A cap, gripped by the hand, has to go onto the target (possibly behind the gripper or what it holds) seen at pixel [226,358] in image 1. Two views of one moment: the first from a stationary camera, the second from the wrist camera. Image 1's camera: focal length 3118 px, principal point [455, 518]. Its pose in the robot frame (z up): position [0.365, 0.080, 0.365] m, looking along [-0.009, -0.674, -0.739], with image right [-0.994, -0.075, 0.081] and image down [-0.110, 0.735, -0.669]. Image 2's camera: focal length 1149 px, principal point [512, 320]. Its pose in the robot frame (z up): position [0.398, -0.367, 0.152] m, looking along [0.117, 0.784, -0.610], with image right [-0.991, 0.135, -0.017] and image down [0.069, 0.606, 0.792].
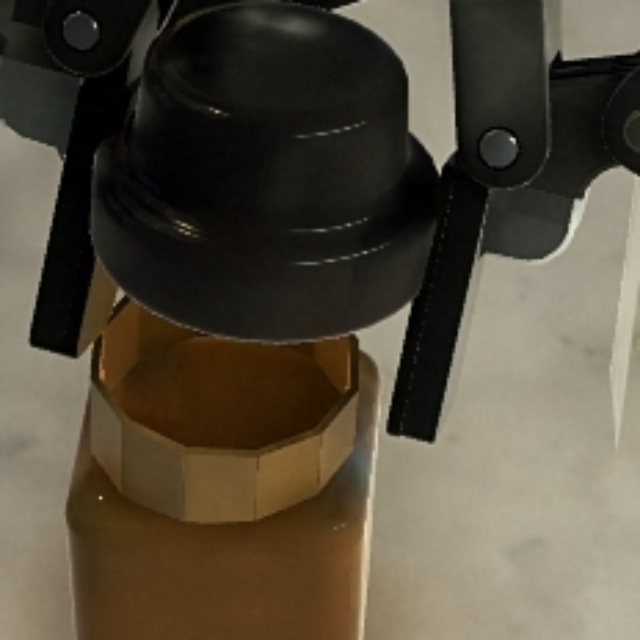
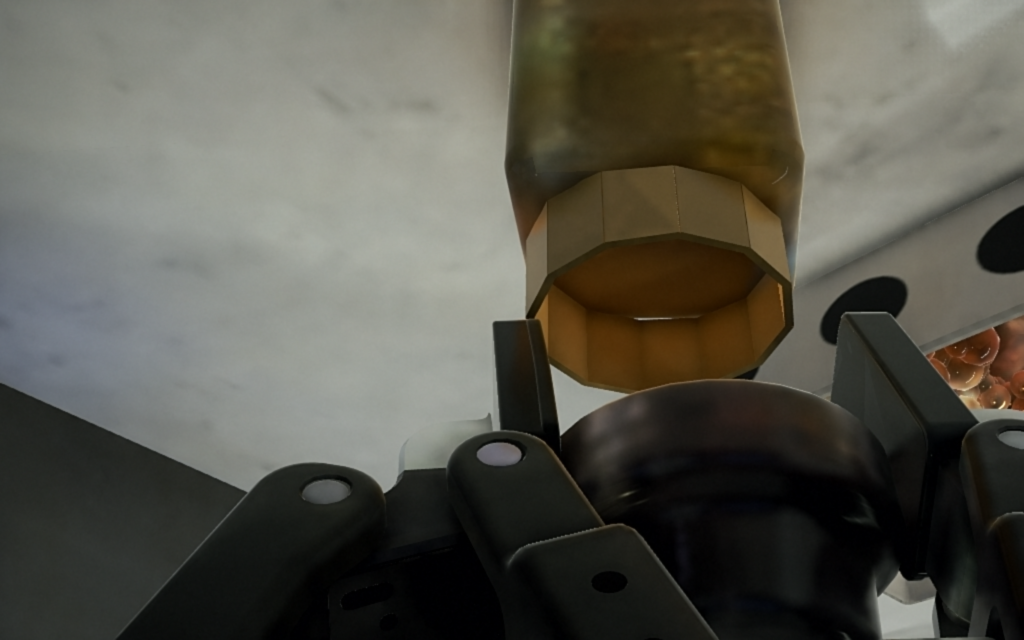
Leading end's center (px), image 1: [262, 254]
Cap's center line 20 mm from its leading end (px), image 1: [270, 131]
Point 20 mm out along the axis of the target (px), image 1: [230, 255]
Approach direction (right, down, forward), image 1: [-0.08, 0.67, 0.74]
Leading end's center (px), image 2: [707, 476]
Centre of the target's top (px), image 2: [660, 321]
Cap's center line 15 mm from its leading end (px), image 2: [718, 573]
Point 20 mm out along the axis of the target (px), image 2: [669, 439]
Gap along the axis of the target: 24.1 mm
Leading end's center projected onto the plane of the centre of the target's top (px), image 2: [693, 333]
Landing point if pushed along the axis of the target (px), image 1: [256, 378]

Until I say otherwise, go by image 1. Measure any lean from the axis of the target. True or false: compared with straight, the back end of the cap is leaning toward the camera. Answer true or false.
false

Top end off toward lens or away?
away

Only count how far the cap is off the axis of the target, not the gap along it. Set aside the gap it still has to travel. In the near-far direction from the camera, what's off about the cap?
It's too near the camera.

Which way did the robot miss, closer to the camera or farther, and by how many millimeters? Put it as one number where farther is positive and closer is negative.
-3.8 mm

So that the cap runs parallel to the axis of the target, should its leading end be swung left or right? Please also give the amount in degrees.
Right, 1°
